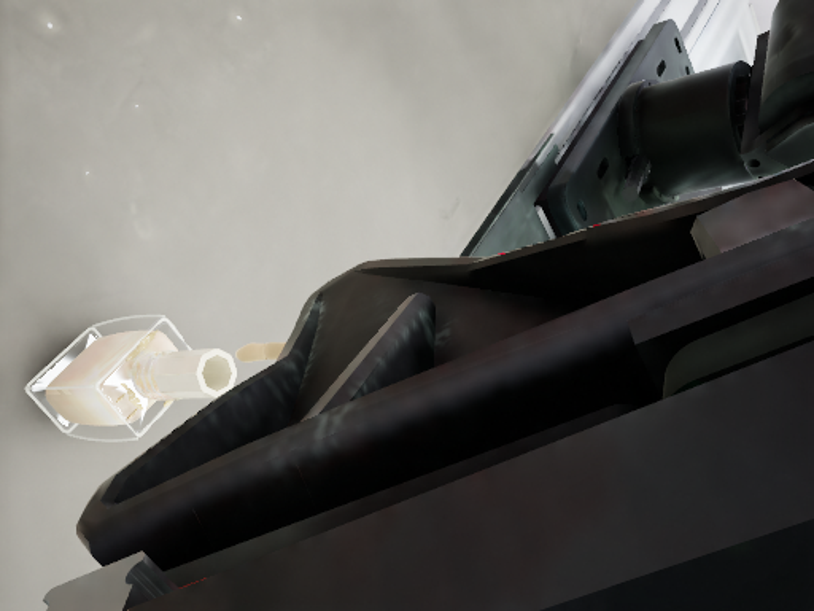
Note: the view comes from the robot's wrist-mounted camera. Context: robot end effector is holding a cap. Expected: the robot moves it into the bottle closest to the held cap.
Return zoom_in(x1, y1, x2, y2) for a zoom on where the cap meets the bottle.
zoom_in(100, 190, 360, 450)
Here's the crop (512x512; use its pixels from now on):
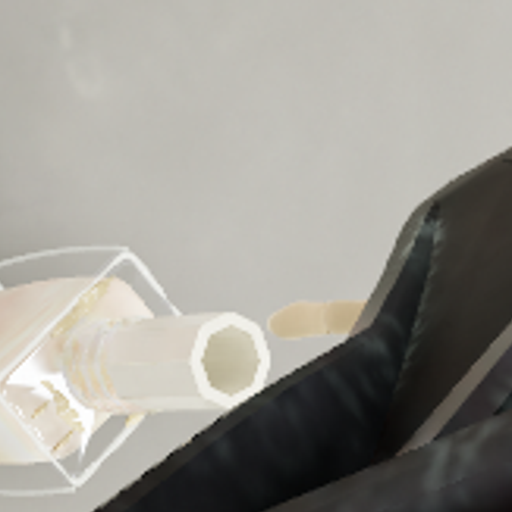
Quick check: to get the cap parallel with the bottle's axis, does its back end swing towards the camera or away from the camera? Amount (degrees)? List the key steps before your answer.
If it were straight, the cap would be seen about 38° from end-on
It's seen about 36° from end-on
Its back end leans 38 - 36 = 2° towards the camera, so its leading end points away from the camera
Final answer: 2 degrees away
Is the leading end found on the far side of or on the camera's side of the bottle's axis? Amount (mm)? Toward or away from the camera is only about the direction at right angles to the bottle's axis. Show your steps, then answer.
Leading end at [275, 321], bottle at [230, 360]
Gap along the axis ≈ 18.8 mm
Pushed straight in, it lands at [170, 328]
Its miss has a component of 58.9 px towards the camera
Scale that way ≈ 7.44 px/mm
Offset = 58.9 / 7.44 = 7.9 mm
Final answer: 7.9 mm to the camera's side
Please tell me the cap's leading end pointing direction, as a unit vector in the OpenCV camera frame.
[-0.73, 0.08, 0.68]
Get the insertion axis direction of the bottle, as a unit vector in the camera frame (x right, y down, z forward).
[-0.75, 0.08, 0.65]
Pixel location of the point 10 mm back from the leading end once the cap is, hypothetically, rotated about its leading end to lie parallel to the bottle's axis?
[337, 317]
